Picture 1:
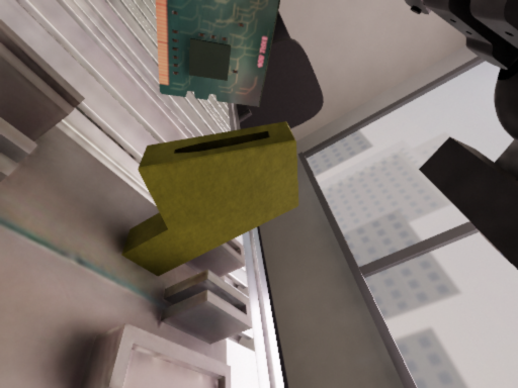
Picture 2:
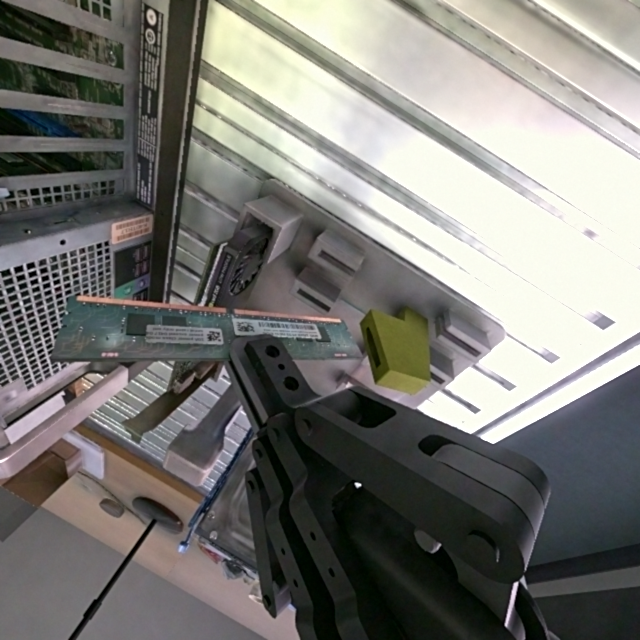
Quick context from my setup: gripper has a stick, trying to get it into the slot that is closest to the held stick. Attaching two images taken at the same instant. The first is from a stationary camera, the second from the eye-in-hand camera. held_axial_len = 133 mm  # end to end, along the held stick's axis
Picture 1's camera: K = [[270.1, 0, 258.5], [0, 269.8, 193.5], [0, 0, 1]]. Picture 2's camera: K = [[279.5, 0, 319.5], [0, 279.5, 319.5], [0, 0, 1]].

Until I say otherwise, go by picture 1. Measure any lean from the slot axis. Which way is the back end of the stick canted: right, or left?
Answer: It's canted right.
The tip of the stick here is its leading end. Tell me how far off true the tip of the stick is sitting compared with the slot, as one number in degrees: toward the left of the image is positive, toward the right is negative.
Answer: 18°
